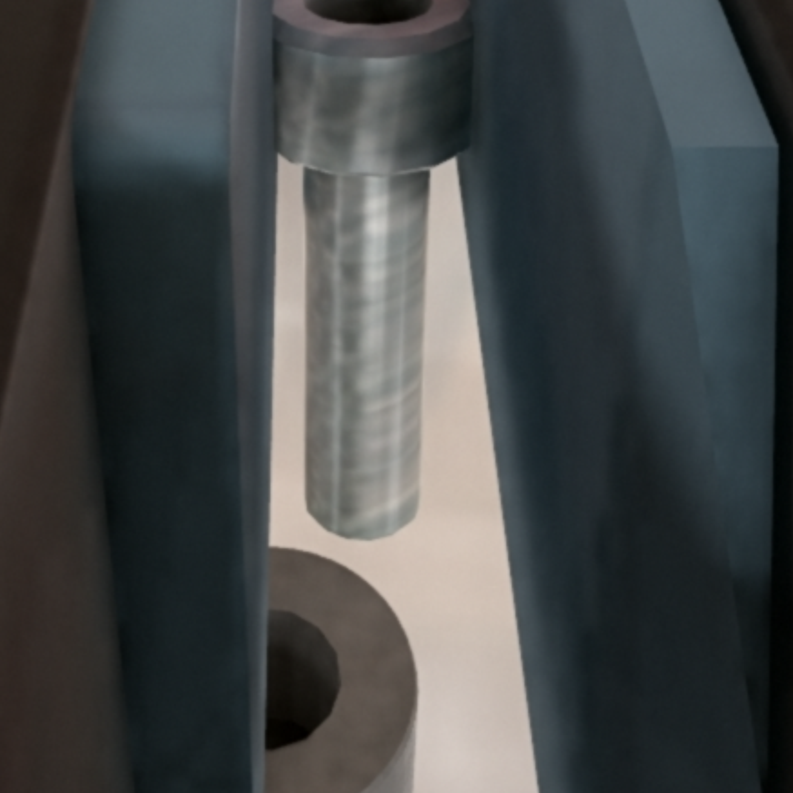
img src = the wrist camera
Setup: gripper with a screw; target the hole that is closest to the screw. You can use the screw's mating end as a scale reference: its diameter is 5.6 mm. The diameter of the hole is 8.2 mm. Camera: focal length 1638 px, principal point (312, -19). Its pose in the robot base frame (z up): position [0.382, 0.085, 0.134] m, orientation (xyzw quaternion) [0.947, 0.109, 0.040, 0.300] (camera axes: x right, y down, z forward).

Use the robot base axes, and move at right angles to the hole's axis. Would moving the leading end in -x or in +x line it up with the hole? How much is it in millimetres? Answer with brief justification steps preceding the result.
Move right ≈ -5.0 mm, along [0.97, 0.24, 0.00]
Move away from the camera ≈ 0.3 mm, along [0.00, 0.00, -1.00]
x: -5.0 × 0.97 + 0.3 × 0.0 = -4.8 mm
=> -x, 4.8 mm
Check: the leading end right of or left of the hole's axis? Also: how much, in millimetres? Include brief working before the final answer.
Leading end at (362, 507), hole at (264, 676)
Gap along the axis ≈ 14.5 mm
Pushed straight in, it lands at (359, 679)
Its miss has a component of 95.2 px right
Scale that way ≈ 18.87 px/mm
Offset = 95.2 / 18.87 = 5.0 mm
=> right, 5.0 mm
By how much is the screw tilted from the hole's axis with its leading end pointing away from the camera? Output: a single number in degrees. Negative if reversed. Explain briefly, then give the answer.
If it were straight, the screw would be seen about 37° from end-on
It's seen about 52° from end-on
Its rear end leans 52 - 37 = 15° away from the camera, so its leading end points towards the camera
=> -15
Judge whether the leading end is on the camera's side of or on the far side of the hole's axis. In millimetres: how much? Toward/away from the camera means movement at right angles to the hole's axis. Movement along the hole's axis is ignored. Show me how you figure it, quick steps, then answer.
Leading end at (362, 507), hole at (264, 676)
Gap along the axis ≈ 14.5 mm
Pushed straight in, it lands at (359, 679)
Its miss has a component of 4.4 px towards the camera
Scale that way ≈ 17.44 px/mm
Offset = 4.4 / 17.44 = 0.3 mm
=> camera's side, 0.3 mm
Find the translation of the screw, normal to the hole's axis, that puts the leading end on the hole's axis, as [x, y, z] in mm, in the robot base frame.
[-4.9, -1.2, -0.3]
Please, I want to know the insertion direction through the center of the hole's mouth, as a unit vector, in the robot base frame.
[0.24, -0.97, 0.00]
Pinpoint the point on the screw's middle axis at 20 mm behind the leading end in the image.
(366, 129)
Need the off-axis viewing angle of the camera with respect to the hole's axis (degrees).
32°
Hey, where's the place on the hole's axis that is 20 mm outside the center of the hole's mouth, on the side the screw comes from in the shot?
(254, 428)
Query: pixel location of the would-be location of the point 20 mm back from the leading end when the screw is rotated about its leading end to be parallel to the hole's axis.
(368, 197)
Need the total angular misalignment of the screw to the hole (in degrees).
15°
